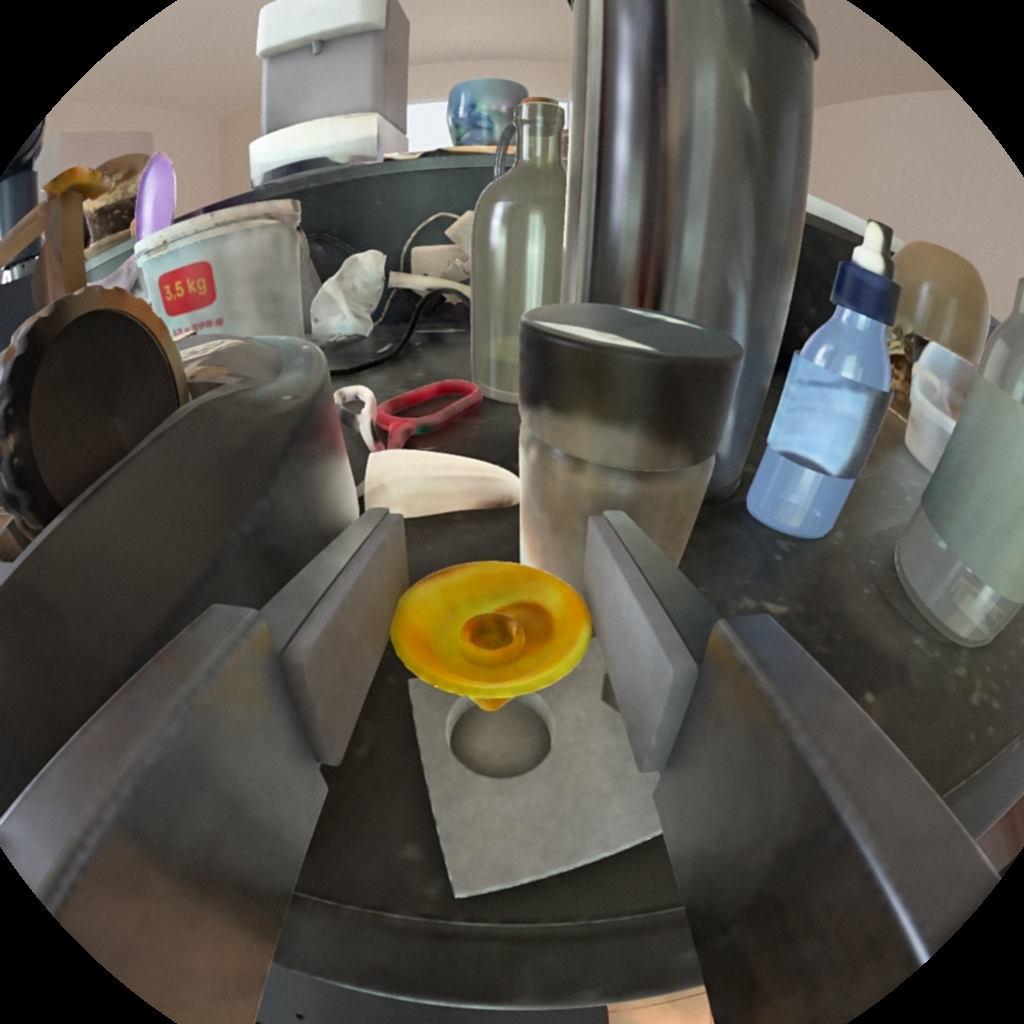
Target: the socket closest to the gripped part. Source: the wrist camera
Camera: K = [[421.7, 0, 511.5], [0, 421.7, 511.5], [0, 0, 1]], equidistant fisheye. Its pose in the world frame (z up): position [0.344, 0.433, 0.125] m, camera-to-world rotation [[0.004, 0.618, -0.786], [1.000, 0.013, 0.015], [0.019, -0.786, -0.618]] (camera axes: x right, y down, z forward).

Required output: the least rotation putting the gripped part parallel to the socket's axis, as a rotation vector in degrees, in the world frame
[0, 12, 0]
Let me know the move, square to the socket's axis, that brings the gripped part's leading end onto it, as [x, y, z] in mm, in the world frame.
[4.0, 1.8, 0.0]
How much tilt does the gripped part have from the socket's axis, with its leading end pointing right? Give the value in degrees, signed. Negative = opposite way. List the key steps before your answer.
Leading end at (491, 676)
10 mm back along its center line: (491, 642)
If it were straight, that would be at (491, 650)
The difference has a component of 0.5 px right
At about 5.23 px/mm, that's 0.5 / 5.23 = 0.1 mm
Its tail end leans asin(0.1 / 10) = 1° that way, so its leading end points left
So: -1
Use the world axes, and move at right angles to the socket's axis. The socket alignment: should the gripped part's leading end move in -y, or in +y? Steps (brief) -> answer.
Move right ≈ 1.6 mm, along [-0.04, 1.00, 0.00]
Move away from the camera ≈ -4.1 mm, along [-1.00, -0.04, 0.00]
y: 1.6 × 1.0 + -4.1 × -0.04 = 1.8 mm
So: +y
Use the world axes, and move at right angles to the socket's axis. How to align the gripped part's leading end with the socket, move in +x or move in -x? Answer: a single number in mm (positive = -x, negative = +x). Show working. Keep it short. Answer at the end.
Move right ≈ 1.6 mm, along [-0.04, 1.00, 0.00]
Move away from the camera ≈ -4.1 mm, along [-1.00, -0.04, 0.00]
x: 1.6 × -0.04 + -4.1 × -1.0 = 4.0 mm
So: -4.0
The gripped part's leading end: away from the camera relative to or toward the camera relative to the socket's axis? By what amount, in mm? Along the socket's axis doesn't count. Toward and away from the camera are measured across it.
Away, 4.1 mm
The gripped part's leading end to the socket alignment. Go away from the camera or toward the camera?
Toward
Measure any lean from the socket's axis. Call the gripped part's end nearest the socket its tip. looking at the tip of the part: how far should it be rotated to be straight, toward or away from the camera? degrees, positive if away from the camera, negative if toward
+12°
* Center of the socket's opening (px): (500, 727)
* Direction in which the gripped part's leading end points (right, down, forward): [-0.02, 0.89, 0.45]
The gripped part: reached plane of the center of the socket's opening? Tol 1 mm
No
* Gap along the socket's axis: 18.6 mm
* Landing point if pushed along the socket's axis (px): (493, 712)
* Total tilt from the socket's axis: 12°
